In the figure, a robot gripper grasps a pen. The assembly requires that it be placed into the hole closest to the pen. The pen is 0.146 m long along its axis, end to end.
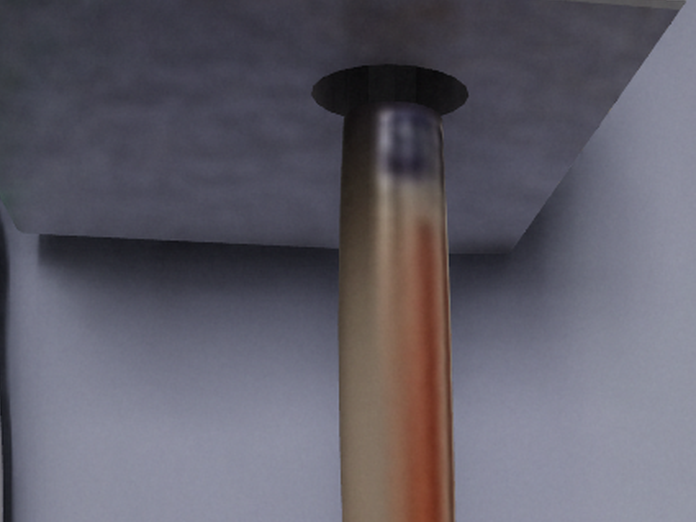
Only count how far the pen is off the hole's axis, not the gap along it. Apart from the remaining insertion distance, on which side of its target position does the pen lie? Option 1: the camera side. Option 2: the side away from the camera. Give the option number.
1

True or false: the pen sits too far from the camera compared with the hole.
False
